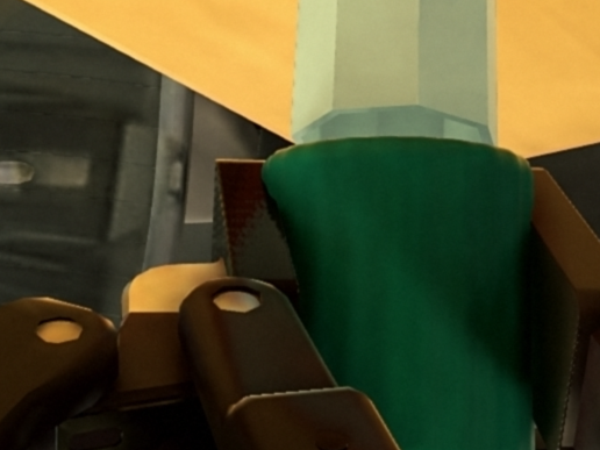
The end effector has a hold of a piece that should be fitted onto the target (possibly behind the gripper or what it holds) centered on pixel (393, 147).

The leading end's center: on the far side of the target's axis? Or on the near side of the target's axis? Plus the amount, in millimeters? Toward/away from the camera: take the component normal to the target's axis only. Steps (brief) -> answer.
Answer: Leading end at (394, 160), target at (393, 147)
Gap along the axis ≈ 6.4 mm
Pushed straight on, it lands at (395, 116)
Its miss has a component of 30.8 px to the near side
Scale that way ≈ 2.91 px/mm
Offset = 30.8 / 2.91 = 10.6 mm
Answer: 10.6 mm to the near side
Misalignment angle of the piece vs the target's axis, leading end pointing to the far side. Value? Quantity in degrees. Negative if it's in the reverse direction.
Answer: -11
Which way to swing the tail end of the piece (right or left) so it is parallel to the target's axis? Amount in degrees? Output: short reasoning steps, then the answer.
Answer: Leading end at (394, 160)
30 mm back along its center line: (394, 394)
If it were straight, that would be at (390, 389)
The difference has a component of 3.8 px right
At about 8.28 px/mm, that's 3.8 / 8.28 = 0.5 mm
Its tail end leans asin(0.5 / 30) = 1° that way, so its leading end points left
Answer: 1° left
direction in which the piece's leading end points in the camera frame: [0.05, -0.97, 0.22]
